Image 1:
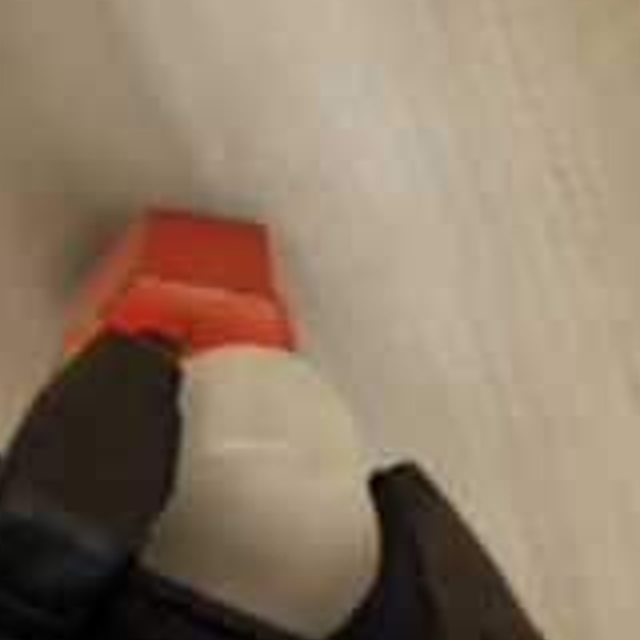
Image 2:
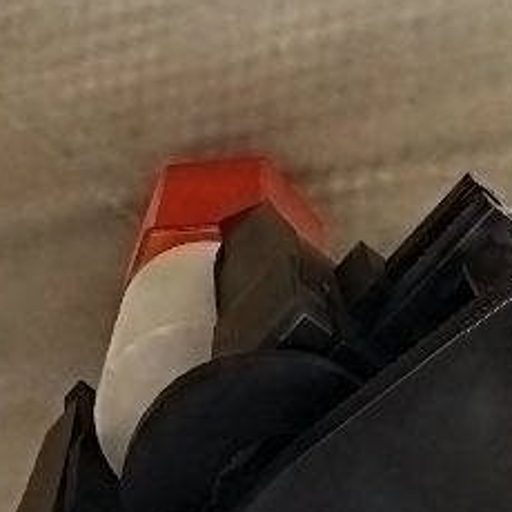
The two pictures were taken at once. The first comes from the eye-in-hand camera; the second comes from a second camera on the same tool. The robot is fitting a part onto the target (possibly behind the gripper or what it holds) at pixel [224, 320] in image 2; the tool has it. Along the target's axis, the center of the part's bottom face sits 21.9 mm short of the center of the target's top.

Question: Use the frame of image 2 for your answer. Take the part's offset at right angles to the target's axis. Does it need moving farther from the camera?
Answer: Yes.

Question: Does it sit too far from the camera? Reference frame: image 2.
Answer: No.
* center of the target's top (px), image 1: [184, 400]
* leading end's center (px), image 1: [243, 443]
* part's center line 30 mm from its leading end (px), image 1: [251, 558]
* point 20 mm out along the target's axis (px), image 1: [181, 458]
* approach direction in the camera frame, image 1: [-0.09, -0.19, 0.98]
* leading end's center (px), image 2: [210, 327]
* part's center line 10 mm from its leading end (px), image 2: [208, 355]
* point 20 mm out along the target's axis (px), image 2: [221, 372]
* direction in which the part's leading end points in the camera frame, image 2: [0.12, -0.20, 0.97]
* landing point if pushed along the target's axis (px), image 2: [215, 274]
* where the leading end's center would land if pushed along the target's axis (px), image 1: [239, 381]
